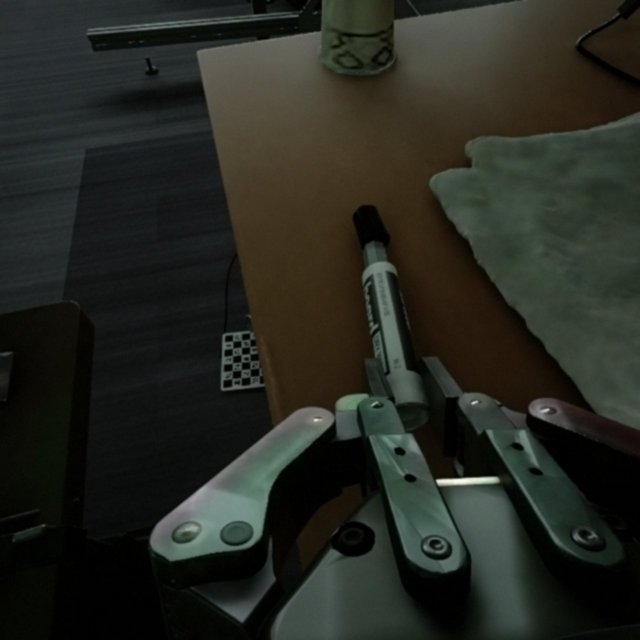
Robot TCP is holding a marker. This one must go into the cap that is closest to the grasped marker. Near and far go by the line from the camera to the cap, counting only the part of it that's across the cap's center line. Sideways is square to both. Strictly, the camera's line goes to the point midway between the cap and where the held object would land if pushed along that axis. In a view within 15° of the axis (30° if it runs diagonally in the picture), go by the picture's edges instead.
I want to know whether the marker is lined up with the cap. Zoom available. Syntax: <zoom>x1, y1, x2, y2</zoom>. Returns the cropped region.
<zoom>310, 220, 420, 330</zoom>
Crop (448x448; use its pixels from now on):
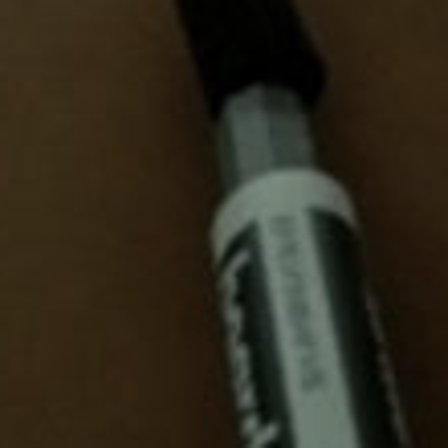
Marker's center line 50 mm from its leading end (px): (306, 347)
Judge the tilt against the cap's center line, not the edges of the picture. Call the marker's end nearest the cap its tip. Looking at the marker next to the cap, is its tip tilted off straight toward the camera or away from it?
Its tip is tilted off away from the camera.
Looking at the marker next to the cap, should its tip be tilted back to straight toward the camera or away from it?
Its tip should be tilted back toward the camera.
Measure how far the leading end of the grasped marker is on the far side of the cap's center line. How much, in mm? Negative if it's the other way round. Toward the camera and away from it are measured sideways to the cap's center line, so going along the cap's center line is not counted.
1
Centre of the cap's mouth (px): (268, 94)
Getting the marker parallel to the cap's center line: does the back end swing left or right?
Right
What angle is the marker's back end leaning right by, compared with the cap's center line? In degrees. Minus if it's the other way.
-5.2
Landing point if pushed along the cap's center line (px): (256, 105)
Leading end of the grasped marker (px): (262, 123)
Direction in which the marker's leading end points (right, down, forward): [-0.01, -0.66, 0.75]
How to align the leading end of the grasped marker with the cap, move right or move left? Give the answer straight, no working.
Right
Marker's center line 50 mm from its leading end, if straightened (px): (369, 405)
